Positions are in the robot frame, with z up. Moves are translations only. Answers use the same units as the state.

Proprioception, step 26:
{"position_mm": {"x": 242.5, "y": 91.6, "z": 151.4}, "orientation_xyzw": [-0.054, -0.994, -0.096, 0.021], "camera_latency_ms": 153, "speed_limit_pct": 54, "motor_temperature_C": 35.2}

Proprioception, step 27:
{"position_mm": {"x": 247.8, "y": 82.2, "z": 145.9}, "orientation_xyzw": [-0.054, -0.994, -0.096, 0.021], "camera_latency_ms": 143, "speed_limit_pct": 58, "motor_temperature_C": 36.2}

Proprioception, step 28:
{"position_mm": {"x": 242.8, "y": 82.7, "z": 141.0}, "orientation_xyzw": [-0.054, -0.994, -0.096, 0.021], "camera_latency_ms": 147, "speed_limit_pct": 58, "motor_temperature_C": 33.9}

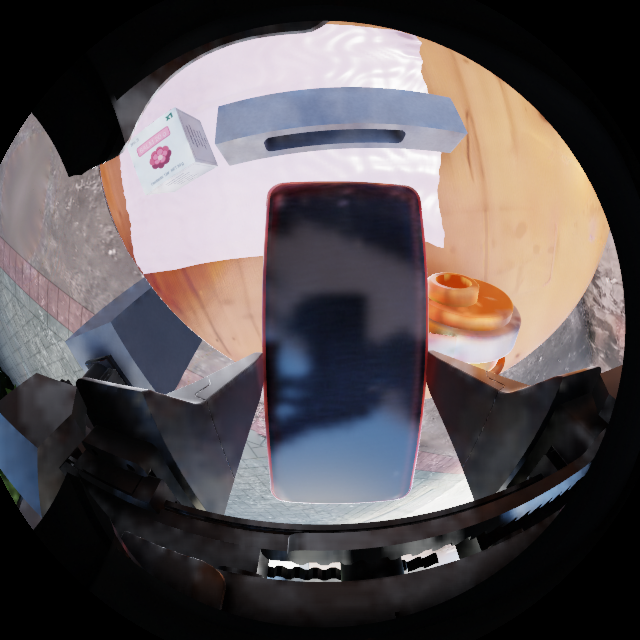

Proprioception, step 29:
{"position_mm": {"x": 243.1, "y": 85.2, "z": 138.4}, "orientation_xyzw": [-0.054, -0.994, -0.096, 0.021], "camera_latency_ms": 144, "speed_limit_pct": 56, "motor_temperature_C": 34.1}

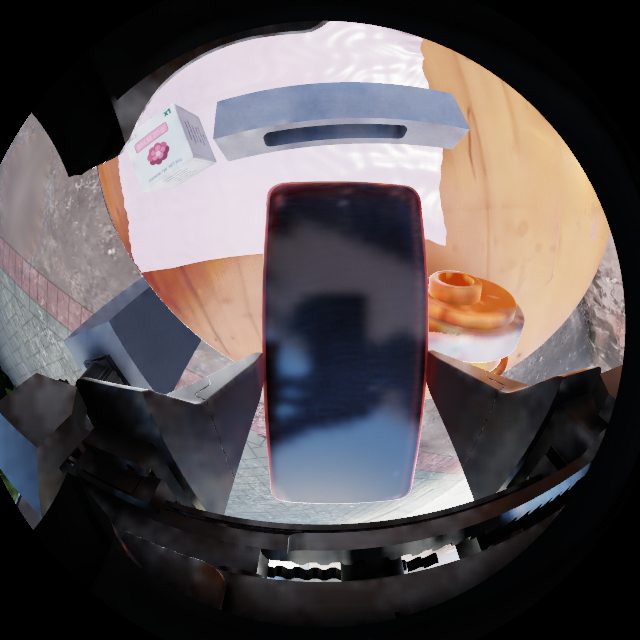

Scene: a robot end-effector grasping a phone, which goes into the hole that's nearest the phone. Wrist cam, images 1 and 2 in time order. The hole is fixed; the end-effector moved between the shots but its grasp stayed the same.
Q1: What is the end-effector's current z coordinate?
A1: 138.4 mm
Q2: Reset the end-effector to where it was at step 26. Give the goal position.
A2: {"x": 242.5, "y": 91.6, "z": 151.4}
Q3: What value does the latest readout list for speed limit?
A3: 56%
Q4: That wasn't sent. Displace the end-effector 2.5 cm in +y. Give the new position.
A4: {"x": 243.1, "y": 110.2, "z": 138.4}
